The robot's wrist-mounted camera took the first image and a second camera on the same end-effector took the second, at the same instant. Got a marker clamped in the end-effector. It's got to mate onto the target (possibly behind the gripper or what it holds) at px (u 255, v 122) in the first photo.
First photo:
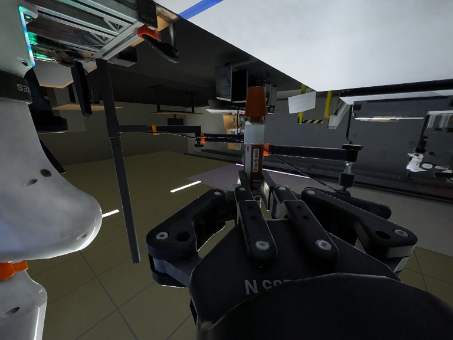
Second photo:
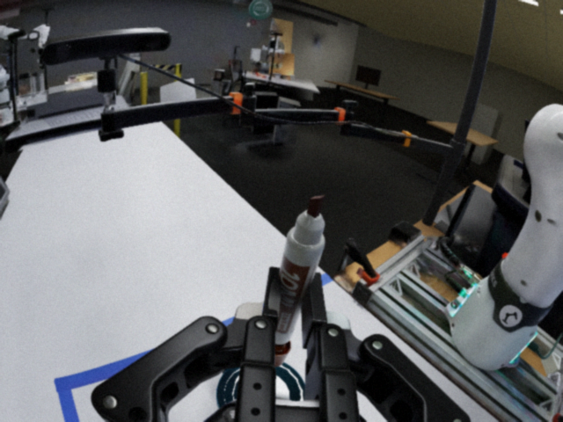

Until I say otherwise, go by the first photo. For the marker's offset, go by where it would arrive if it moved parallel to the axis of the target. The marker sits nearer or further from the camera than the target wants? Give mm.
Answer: Further, 4.8 mm.
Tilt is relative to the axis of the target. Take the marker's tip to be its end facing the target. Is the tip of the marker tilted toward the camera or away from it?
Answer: away
